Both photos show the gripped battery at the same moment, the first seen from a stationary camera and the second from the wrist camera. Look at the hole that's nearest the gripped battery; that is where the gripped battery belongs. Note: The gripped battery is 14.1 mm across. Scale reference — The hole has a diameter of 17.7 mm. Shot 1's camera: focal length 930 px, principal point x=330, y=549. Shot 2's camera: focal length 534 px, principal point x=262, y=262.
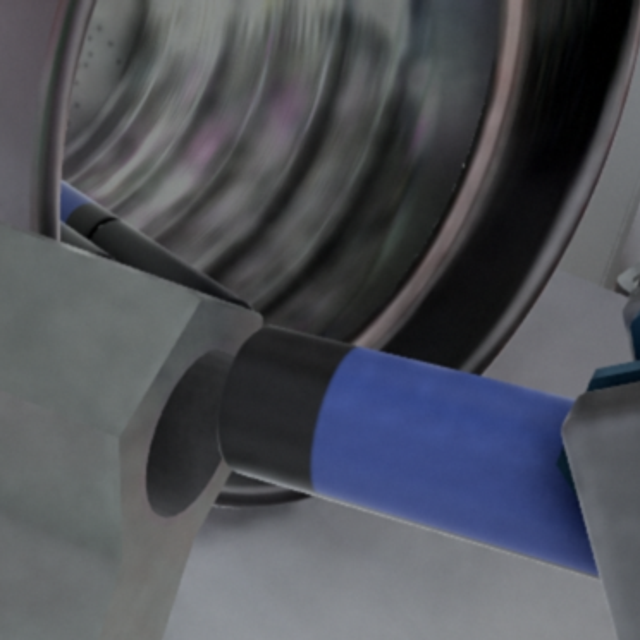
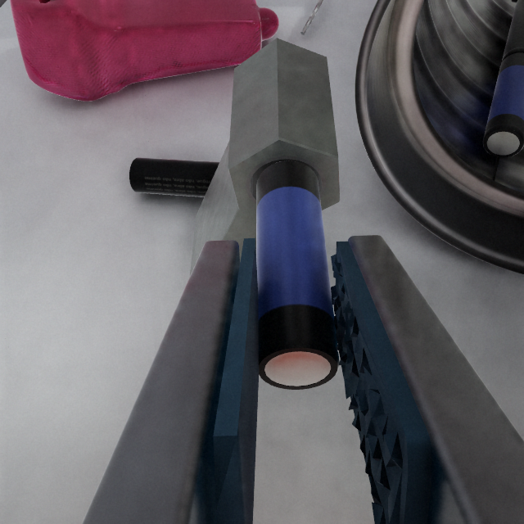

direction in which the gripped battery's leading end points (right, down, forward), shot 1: [-0.91, -0.29, 0.28]
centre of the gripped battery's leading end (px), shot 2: x=287, y=180
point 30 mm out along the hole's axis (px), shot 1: x=477, y=548
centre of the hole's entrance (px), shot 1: x=195, y=434
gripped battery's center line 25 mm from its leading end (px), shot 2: x=291, y=259
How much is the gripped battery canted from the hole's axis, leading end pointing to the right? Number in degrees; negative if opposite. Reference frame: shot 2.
-1
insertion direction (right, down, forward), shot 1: [-0.90, -0.38, 0.23]
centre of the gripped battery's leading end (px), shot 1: x=238, y=395
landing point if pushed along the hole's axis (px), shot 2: x=286, y=168
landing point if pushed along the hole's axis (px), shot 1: x=202, y=381
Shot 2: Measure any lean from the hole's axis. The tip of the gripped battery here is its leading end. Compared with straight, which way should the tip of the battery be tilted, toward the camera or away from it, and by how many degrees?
Toward the camera, 6°
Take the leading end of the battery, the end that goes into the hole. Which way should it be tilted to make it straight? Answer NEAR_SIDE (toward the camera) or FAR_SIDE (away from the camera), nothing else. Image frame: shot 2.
NEAR_SIDE
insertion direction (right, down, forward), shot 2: [0.01, -0.80, 0.60]
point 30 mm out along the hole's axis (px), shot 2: x=288, y=287
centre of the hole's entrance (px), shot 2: x=285, y=186
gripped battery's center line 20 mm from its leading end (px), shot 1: x=438, y=449
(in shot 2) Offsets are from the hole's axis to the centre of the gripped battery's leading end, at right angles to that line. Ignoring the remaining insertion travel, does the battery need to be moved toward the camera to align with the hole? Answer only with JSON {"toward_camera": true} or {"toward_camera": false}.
{"toward_camera": false}
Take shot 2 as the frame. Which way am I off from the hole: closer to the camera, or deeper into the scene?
Closer to the camera.
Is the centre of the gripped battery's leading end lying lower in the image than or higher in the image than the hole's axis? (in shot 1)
higher
